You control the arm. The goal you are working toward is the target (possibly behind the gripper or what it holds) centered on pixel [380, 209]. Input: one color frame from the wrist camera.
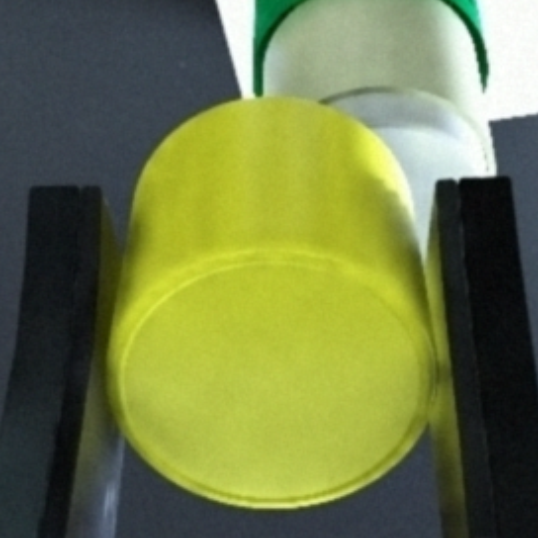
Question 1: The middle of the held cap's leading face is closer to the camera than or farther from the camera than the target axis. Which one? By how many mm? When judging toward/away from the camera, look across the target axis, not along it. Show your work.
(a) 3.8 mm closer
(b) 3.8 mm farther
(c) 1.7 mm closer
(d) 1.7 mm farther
Leading end at (272, 222), target at (380, 209)
Gap along the axis ≈ 5.8 mm
Pushed straight on, it lands at (272, 187)
Its miss has a component of 25.4 px closer to the camera
Scale that way ≈ 6.67 px/mm
Offset = 25.4 / 6.67 = 3.8 mm
Answer: a
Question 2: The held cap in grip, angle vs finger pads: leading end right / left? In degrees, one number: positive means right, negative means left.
-1
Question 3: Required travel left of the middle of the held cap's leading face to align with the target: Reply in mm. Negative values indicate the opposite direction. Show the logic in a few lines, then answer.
Leading end at (272, 222), target at (380, 209)
Gap along the axis ≈ 5.8 mm
Pushed straight on, it lands at (272, 187)
Its miss has a component of 106.6 px left
Scale that way ≈ 8.93 px/mm
Offset = 106.6 / 8.93 = 11.9 mm
Answer: -11.9
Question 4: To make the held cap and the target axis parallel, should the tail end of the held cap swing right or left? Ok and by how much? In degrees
left, 1°
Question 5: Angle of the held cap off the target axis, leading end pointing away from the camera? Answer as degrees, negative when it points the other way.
12
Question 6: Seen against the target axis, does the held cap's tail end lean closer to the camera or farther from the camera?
closer
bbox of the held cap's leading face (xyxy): [133, 95, 412, 336]
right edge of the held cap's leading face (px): (413, 216)
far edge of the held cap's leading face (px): (279, 336)
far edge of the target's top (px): (380, 286)
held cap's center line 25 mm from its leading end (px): (271, 362)
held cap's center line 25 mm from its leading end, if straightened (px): (270, 402)
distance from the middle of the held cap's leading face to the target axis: 12.5 mm
